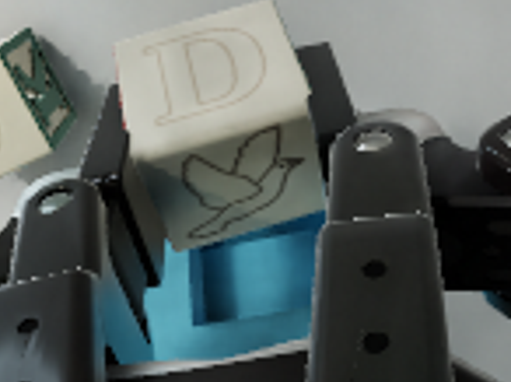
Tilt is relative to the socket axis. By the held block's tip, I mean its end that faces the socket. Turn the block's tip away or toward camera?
toward

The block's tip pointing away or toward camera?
away

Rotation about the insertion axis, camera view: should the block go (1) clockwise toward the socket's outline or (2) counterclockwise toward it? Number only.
1

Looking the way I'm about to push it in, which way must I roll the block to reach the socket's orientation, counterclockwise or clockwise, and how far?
Clockwise, 7°.

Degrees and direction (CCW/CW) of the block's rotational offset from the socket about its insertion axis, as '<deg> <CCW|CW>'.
7 CCW

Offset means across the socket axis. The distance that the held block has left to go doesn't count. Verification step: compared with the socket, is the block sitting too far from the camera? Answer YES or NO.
YES

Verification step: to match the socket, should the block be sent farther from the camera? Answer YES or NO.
NO

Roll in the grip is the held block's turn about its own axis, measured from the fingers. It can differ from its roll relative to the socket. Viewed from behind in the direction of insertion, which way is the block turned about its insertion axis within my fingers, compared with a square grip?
Anticlockwise

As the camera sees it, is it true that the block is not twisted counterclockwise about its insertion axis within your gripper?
No

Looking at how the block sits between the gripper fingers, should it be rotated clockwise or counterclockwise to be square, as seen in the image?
Clockwise
